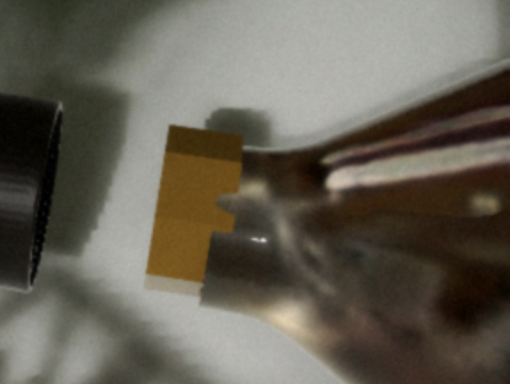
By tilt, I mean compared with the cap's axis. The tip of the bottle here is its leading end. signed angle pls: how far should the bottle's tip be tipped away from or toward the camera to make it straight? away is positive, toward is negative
-1.8°
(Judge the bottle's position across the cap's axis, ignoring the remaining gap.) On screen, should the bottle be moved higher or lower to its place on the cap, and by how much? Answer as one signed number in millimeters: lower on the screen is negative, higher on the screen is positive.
-1 mm
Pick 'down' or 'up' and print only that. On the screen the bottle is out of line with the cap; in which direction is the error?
up
